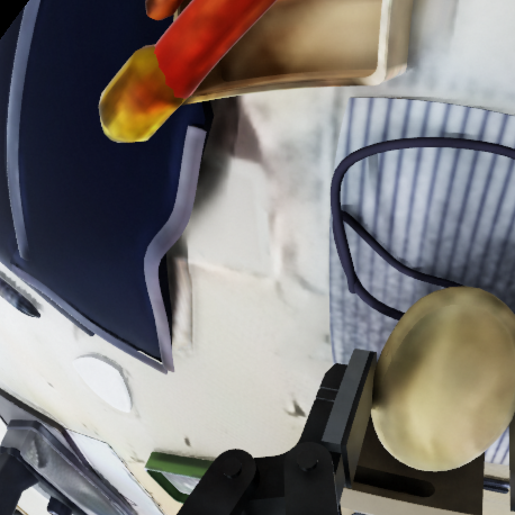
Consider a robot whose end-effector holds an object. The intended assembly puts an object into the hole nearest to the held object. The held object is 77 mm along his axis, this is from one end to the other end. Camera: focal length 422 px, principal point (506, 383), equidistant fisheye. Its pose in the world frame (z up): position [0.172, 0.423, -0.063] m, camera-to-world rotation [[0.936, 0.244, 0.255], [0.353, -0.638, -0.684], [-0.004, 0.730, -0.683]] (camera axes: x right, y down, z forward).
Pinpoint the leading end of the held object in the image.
(420, 467)
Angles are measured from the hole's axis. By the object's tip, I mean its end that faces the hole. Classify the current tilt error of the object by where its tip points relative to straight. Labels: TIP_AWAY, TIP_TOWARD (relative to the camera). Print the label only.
TIP_TOWARD
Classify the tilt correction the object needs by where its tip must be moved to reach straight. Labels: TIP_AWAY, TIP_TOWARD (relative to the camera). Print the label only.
TIP_AWAY
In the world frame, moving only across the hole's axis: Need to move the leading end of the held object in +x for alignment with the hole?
No
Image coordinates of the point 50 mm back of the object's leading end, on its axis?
(454, 366)
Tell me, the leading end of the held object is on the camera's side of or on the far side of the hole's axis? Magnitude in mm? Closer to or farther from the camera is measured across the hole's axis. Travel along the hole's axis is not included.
Far side, 5 mm
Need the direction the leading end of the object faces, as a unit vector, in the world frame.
[0.01, -0.99, 0.15]
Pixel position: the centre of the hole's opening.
(387, 480)
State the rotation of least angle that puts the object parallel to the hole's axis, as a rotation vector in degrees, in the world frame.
[9, 0, -1]
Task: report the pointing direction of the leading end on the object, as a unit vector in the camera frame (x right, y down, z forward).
[-0.34, 0.74, 0.58]
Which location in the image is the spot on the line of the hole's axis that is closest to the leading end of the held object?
(391, 468)
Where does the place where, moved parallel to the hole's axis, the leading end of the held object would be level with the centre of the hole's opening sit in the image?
(415, 479)
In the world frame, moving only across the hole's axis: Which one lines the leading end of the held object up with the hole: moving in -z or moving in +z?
+z
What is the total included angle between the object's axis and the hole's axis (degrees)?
9°
